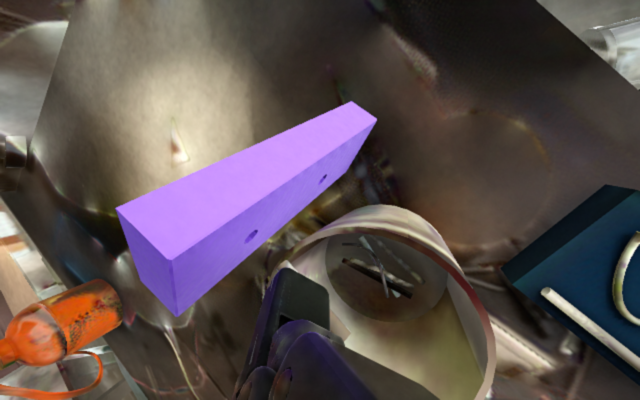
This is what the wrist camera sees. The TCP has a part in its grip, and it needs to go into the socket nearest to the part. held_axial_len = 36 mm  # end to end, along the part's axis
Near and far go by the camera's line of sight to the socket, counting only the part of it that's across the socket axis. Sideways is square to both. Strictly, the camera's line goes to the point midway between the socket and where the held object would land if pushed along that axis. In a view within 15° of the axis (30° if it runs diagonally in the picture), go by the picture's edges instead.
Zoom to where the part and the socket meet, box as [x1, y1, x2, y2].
[220, 190, 320, 290]
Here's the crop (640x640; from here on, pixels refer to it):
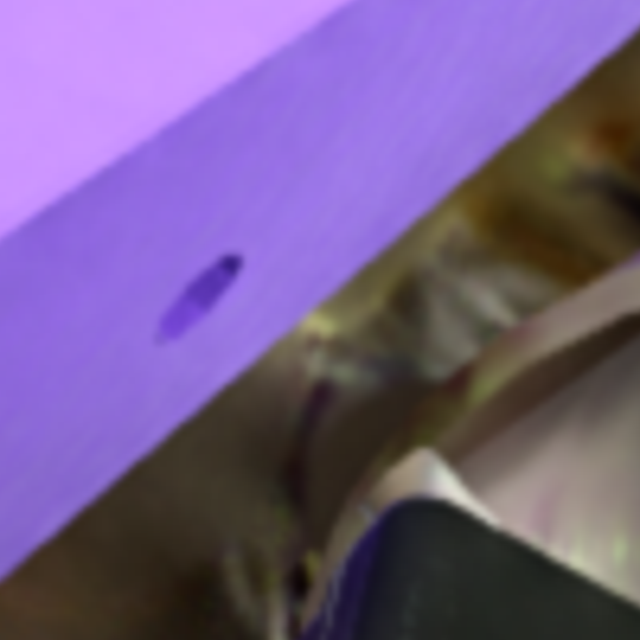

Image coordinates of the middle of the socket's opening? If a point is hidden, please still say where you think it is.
[199, 298]

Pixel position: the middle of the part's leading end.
[395, 478]

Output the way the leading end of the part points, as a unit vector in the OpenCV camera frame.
[-0.69, -0.67, 0.29]

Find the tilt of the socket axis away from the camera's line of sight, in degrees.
74

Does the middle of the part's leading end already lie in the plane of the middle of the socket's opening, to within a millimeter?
No

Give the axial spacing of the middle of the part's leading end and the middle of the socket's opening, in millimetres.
17

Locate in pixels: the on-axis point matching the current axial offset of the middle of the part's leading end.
[395, 472]

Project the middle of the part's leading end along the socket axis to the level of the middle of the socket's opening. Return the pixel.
[201, 307]

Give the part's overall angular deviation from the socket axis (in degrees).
9
